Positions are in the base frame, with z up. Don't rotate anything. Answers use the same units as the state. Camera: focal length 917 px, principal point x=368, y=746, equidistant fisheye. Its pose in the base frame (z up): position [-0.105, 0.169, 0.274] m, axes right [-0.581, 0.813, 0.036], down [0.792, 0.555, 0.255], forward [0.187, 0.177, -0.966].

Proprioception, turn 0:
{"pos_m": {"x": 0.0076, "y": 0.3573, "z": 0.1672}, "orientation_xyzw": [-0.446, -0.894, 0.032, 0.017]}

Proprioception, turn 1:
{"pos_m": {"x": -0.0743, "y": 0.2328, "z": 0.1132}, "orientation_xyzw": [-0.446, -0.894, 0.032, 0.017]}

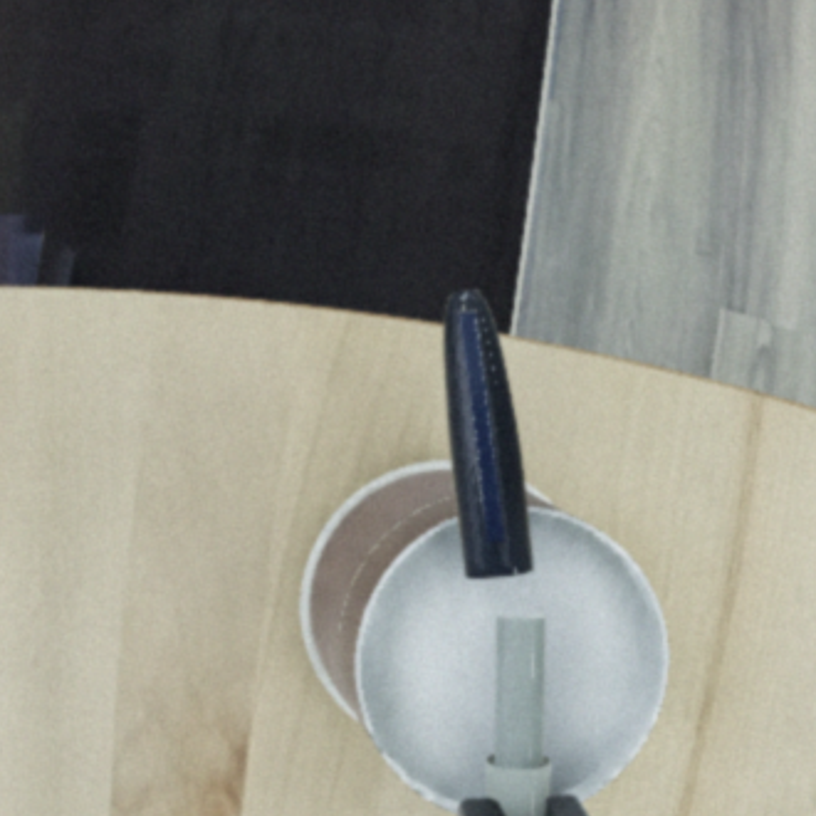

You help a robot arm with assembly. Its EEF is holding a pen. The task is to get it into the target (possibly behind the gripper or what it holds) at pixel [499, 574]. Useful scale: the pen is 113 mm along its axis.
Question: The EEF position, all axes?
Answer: {"x": -0.0743, "y": 0.2328, "z": 0.1132}
